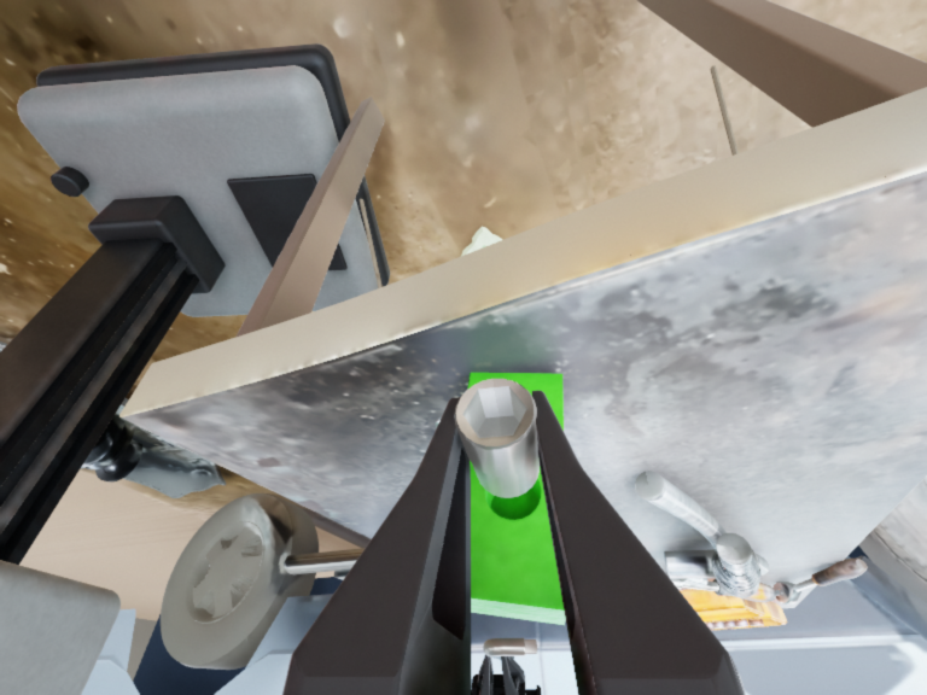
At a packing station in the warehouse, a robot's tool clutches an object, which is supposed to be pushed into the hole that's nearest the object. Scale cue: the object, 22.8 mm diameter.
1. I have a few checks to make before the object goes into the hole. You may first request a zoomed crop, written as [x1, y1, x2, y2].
[380, 370, 630, 620]
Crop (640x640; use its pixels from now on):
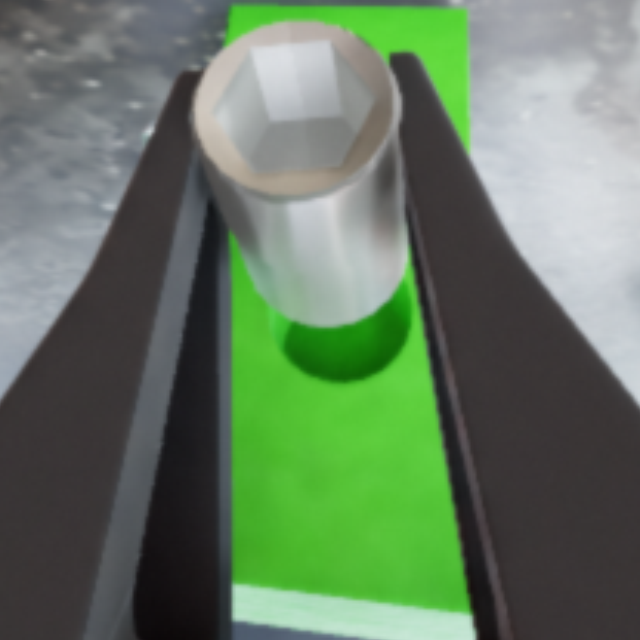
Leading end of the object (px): (326, 247)
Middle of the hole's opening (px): (339, 308)
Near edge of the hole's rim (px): (353, 382)
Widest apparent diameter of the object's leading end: 163 px
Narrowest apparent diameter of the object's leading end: 155 px
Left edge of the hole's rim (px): (268, 320)
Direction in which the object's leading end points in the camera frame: [0.18, 0.63, 0.76]
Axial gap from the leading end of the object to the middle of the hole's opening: 40.4 mm
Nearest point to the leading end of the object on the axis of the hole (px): (319, 199)
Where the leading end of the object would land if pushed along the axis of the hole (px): (345, 351)

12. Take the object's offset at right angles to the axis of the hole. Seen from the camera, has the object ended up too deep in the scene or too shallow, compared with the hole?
Too shallow

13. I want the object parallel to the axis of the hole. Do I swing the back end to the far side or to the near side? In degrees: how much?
0.3 deg to the far side
